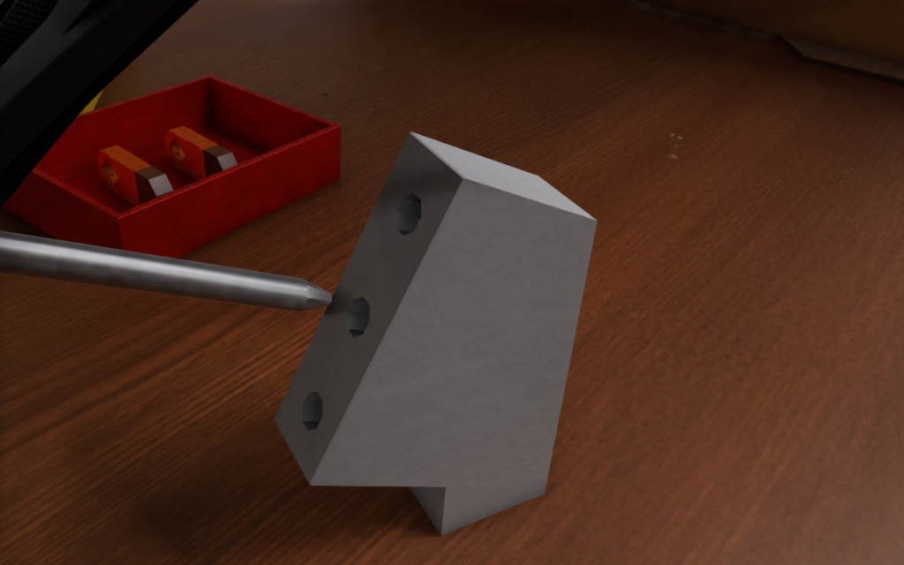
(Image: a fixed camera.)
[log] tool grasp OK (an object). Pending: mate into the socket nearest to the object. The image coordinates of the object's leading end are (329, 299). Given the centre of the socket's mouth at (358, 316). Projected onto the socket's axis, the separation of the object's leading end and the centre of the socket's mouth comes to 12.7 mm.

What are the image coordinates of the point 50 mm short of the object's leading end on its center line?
(88, 265)
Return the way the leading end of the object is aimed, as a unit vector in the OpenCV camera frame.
[0.76, 0.13, 0.64]
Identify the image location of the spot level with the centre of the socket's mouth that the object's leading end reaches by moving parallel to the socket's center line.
(377, 307)
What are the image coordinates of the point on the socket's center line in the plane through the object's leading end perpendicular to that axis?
(310, 309)
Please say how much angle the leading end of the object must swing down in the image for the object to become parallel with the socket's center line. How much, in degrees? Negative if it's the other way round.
+1
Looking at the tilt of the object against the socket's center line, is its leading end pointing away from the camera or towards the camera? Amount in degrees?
0 degrees
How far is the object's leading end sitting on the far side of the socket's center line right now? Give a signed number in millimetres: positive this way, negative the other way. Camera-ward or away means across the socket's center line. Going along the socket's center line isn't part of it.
-7.1
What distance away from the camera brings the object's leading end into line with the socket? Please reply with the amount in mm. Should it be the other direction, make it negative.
+7.1
